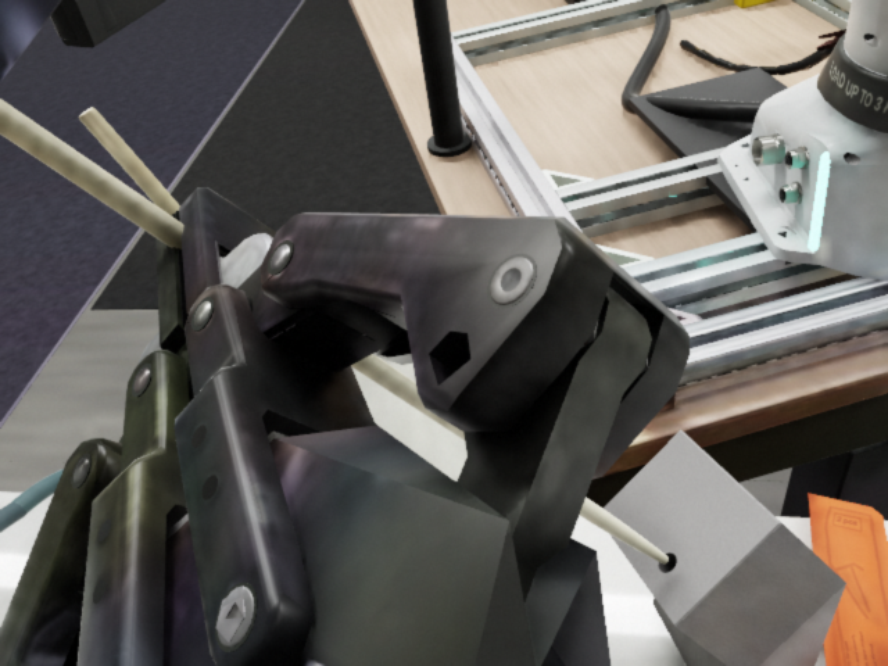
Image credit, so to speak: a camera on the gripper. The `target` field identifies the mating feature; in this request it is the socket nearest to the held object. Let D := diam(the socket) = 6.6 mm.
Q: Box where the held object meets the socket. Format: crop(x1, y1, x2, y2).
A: crop(580, 480, 720, 620)
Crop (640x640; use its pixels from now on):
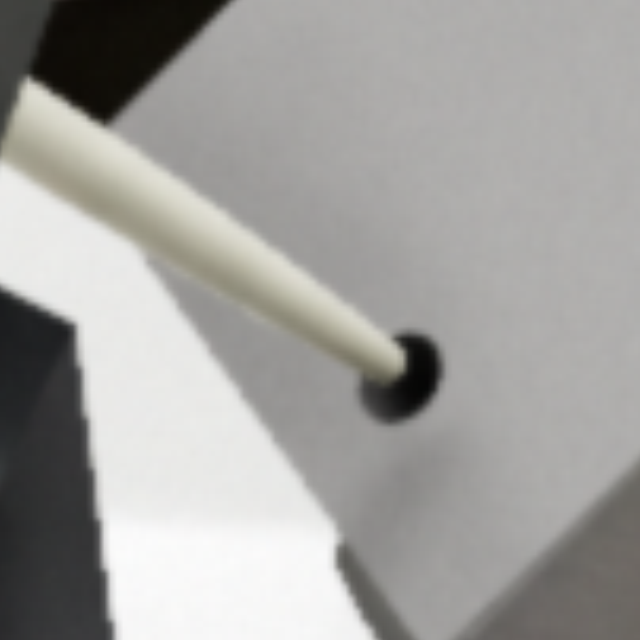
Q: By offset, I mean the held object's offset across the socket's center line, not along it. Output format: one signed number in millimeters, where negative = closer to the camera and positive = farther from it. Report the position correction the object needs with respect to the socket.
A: 3.9
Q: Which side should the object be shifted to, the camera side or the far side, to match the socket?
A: The far side, 3.9 mm.
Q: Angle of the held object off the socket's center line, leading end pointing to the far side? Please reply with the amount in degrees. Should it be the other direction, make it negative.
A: 6
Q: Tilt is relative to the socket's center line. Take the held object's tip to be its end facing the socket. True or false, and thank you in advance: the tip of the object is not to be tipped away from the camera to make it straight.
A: True
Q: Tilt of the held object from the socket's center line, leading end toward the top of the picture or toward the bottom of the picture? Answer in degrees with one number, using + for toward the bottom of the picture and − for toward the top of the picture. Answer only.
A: -3
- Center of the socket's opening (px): (399, 377)
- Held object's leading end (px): (390, 366)
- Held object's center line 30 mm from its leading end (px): (112, 180)
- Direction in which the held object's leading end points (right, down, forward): [0.70, 0.52, 0.49]
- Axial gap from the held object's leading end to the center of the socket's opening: 5.1 mm
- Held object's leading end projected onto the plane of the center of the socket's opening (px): (436, 403)
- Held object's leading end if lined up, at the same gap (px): (354, 341)
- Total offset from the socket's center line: 3.9 mm
